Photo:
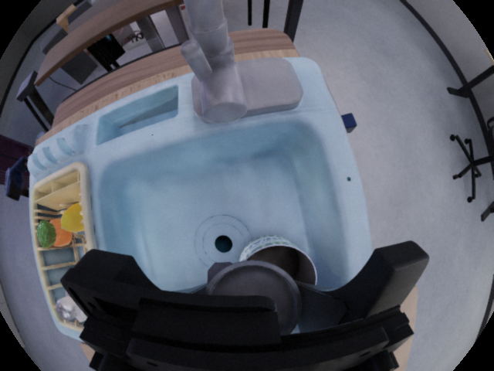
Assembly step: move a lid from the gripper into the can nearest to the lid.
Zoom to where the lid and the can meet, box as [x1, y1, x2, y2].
[140, 151, 360, 371]
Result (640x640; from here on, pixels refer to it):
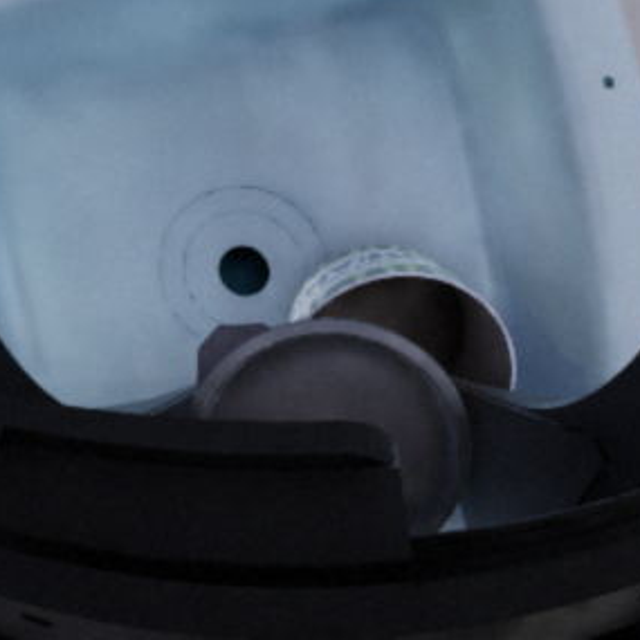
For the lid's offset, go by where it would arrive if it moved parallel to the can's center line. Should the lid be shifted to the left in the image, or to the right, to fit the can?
It should be shifted to the right.
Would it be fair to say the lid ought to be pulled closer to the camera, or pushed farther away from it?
pulled
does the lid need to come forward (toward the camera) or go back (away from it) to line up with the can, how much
forward, 8 mm
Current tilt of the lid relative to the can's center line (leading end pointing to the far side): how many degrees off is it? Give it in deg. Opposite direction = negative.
13
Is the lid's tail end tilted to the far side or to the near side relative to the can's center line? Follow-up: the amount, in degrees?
Near side, 13 deg
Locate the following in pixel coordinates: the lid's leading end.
(326, 447)
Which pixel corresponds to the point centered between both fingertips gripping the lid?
(322, 393)
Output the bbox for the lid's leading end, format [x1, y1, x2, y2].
[207, 334, 446, 550]
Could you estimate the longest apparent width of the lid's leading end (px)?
239 px
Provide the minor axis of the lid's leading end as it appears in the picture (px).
216 px
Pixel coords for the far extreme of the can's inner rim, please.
(415, 481)
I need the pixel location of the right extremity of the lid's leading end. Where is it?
(444, 423)
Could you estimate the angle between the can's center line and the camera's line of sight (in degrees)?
24 deg
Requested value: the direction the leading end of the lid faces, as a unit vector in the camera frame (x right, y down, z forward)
[0.02, 0.35, 0.94]
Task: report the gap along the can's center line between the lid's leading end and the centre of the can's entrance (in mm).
11 mm
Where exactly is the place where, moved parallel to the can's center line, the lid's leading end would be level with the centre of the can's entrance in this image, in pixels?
(326, 428)
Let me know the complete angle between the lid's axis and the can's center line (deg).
13 deg
